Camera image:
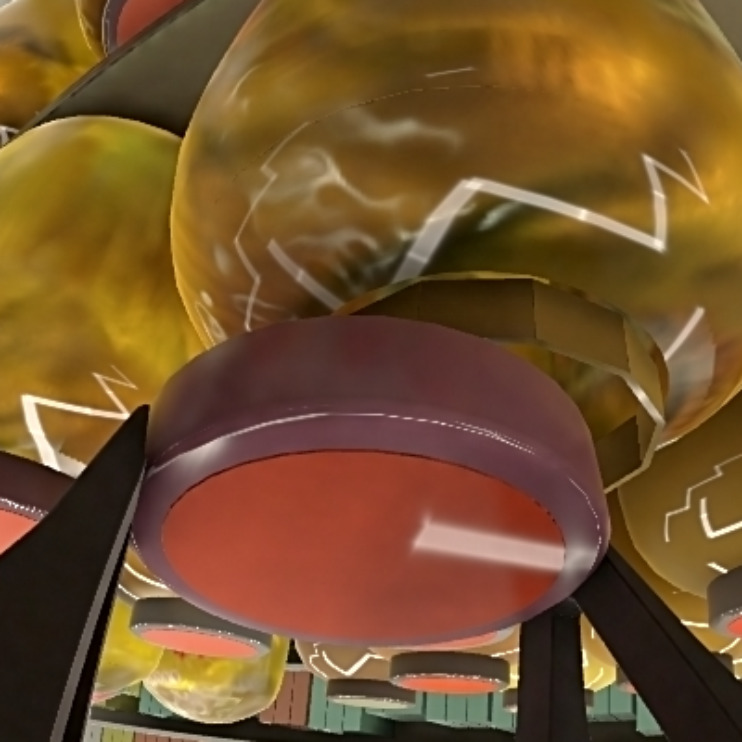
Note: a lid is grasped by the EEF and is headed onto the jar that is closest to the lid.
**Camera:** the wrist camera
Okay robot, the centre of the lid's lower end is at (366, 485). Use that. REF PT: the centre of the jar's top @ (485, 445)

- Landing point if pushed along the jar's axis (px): (373, 423)
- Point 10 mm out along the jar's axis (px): (484, 498)
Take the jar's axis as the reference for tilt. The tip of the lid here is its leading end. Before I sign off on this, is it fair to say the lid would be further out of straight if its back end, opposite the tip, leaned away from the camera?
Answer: No
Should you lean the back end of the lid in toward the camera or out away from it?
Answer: away
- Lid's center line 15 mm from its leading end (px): (362, 570)
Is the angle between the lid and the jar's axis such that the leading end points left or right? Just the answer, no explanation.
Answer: Left
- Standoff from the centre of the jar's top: 12 mm
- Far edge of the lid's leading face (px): (376, 582)
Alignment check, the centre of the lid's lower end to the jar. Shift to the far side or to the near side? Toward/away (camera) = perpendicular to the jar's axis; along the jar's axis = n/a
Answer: Far side
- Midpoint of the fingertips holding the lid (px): (366, 486)
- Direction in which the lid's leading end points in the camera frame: [0.00, -0.85, 0.53]
